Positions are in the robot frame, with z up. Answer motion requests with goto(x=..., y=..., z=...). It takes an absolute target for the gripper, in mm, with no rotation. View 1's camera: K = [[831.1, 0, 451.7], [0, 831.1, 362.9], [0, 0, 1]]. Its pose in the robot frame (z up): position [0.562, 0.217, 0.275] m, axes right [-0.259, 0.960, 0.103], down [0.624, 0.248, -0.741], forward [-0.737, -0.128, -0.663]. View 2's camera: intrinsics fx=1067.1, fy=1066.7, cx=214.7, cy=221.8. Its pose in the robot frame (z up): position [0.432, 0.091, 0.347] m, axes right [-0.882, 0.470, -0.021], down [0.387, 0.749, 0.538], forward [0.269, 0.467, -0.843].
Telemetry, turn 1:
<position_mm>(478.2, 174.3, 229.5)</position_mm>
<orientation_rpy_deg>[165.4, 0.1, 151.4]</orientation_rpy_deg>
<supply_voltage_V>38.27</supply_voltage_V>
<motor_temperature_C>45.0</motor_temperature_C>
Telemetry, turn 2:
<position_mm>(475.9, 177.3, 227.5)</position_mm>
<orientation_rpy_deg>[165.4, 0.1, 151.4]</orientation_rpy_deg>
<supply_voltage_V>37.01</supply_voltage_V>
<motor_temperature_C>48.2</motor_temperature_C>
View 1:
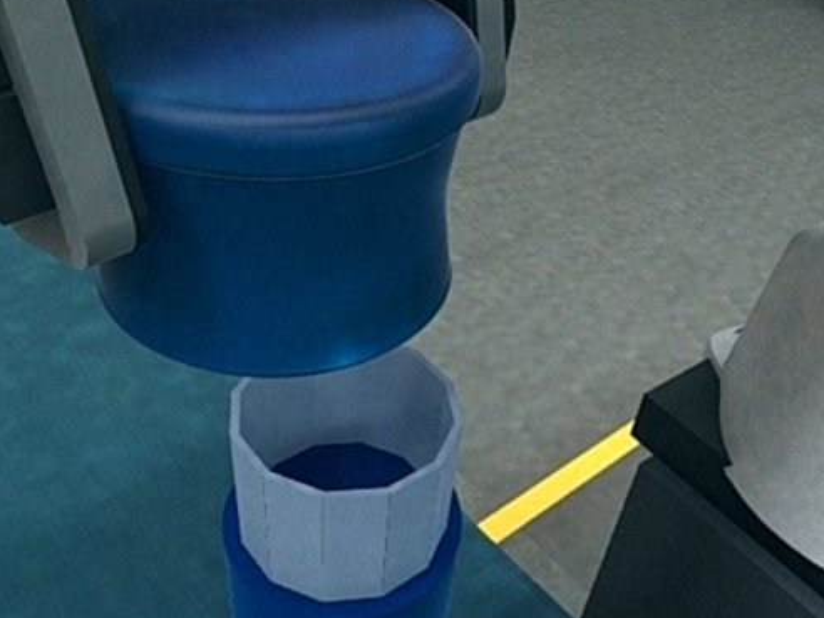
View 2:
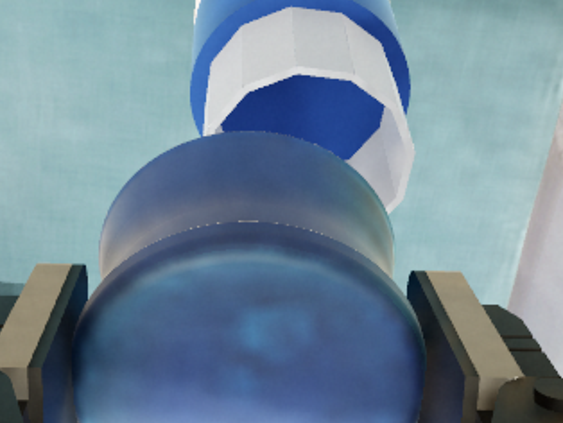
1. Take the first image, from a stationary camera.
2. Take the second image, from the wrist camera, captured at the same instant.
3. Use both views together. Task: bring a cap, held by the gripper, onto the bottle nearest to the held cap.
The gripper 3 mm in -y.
goto(x=475.9, y=174.3, z=227.5)
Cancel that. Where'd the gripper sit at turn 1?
(478.2, 174.3, 229.5)
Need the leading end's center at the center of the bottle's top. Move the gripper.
goto(x=466.7, y=184.1, z=193.4)
